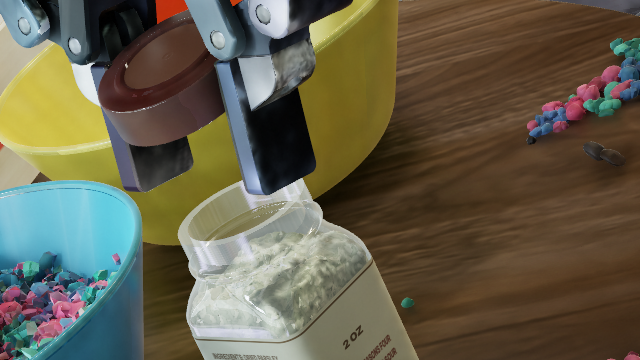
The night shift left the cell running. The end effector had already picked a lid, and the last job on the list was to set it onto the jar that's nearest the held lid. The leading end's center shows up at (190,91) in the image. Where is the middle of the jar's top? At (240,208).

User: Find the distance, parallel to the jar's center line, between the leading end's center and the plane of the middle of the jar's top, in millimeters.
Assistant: 36 mm
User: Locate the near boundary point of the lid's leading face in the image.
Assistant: (208,125)
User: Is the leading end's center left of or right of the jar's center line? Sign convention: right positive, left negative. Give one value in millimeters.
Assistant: 2
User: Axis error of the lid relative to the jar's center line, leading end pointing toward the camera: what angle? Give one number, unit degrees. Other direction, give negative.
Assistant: -7.1
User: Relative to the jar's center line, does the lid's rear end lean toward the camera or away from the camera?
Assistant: toward
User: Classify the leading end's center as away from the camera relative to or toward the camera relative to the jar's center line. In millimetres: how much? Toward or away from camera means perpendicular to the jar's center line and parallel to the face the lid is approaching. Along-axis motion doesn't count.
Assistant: 2 mm away
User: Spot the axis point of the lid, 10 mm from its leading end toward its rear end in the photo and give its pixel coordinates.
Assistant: (172,63)
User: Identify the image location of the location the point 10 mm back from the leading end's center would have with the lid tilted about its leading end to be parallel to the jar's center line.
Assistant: (175,59)
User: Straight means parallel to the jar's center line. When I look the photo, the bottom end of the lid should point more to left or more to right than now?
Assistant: left
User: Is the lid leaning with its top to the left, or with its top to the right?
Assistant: Top to the left
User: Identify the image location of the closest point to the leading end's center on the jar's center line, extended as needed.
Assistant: (186,96)
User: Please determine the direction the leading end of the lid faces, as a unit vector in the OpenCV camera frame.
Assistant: [0.47, 0.73, 0.49]
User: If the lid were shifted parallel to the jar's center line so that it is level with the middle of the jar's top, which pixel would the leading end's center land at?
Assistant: (244,203)
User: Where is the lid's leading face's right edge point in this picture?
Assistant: (261,47)
